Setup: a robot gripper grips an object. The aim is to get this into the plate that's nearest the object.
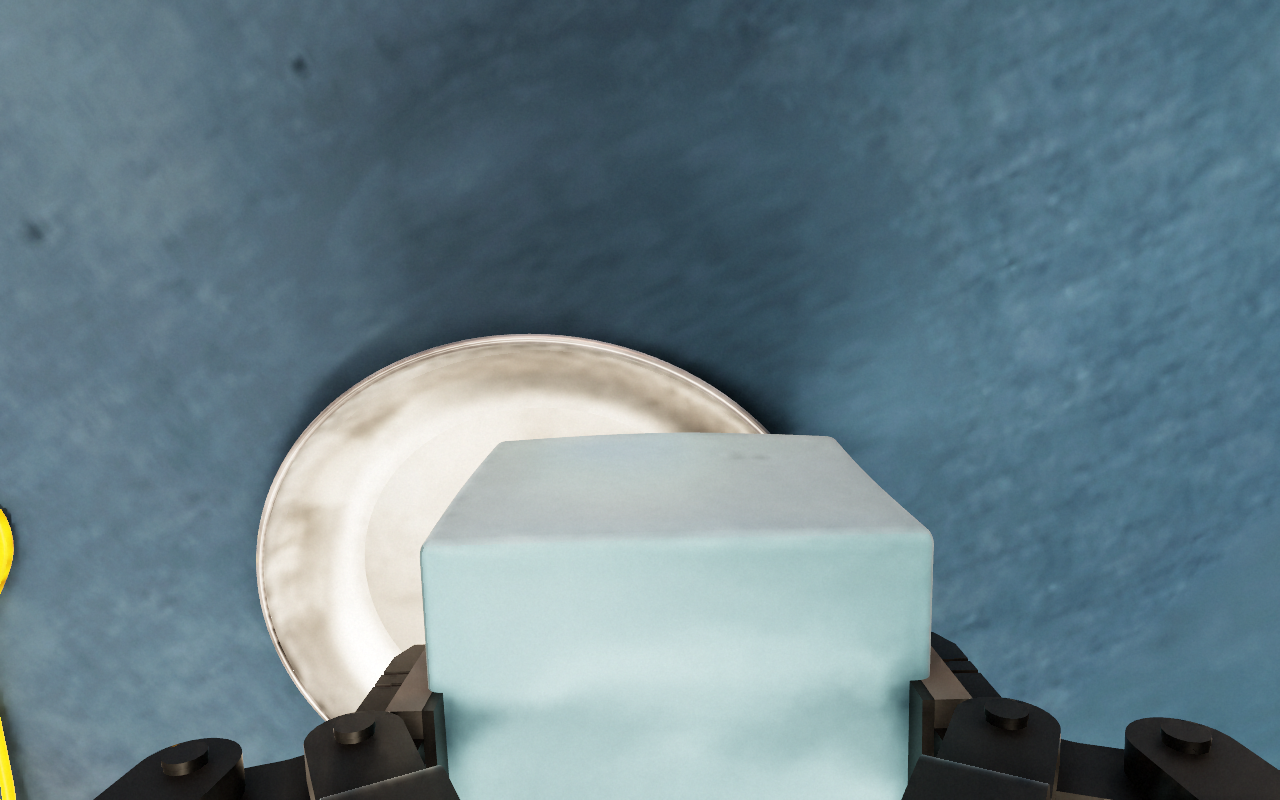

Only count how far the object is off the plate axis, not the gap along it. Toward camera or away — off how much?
18 mm toward the camera.

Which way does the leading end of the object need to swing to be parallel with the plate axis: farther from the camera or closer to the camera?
Closer

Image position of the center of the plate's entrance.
(545, 609)

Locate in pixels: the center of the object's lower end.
(672, 587)

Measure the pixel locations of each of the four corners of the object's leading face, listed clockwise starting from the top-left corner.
(497, 436), (840, 427), (837, 732), (513, 739)

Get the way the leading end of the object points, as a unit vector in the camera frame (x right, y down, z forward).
[0.00, -0.15, 0.99]

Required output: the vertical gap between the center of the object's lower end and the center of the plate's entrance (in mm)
12 mm

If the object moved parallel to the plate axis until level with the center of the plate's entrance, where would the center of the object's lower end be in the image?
(671, 557)
